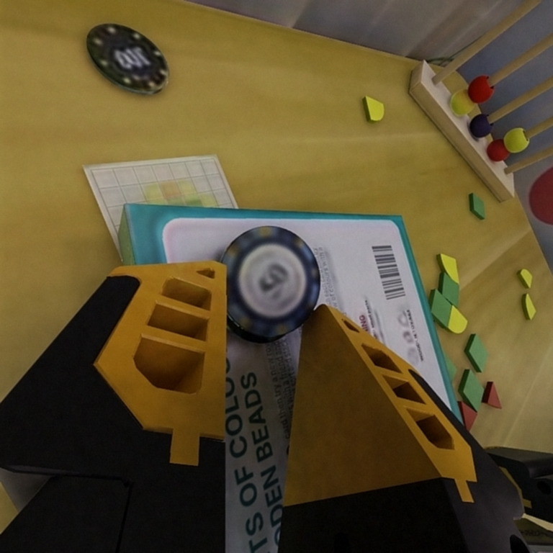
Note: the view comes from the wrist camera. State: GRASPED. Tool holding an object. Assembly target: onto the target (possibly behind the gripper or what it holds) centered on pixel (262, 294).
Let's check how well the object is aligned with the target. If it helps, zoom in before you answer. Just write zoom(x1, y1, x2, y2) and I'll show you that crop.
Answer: zoom(150, 180, 380, 410)
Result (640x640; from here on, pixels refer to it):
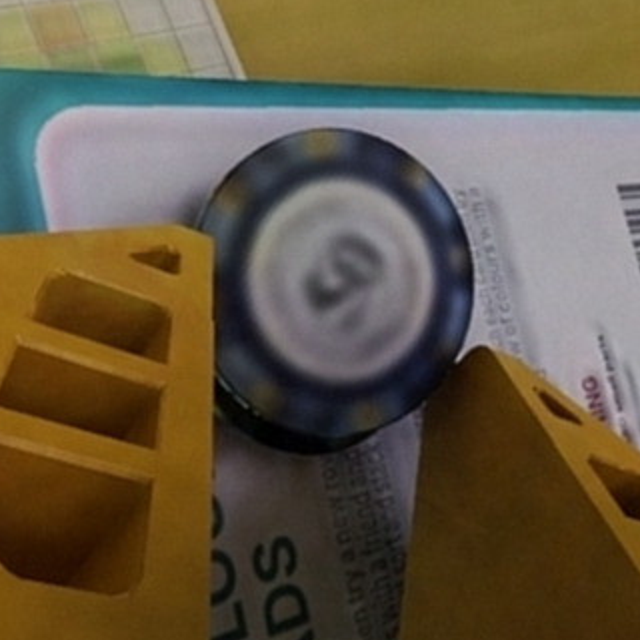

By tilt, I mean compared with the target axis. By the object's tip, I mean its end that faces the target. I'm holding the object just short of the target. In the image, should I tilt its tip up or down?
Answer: Down

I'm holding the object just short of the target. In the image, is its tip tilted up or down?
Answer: Up

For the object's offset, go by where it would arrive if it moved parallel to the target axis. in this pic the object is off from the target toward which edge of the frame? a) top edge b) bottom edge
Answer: a

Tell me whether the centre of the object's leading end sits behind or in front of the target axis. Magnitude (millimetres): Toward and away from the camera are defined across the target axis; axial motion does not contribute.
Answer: In front, 3.5 mm

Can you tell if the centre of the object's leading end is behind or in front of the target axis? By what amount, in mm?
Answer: In front, 3.5 mm

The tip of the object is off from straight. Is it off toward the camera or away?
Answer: away

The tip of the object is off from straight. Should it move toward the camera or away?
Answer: toward

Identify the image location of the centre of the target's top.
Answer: (312, 318)

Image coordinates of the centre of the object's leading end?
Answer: (334, 281)

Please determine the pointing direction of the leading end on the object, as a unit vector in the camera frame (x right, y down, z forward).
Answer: [-0.39, 0.05, 0.92]

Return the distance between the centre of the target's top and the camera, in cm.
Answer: 12.0 cm

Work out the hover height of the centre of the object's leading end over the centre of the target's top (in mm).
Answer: 14.6 mm

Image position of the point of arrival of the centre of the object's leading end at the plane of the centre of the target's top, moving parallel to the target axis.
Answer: (284, 303)
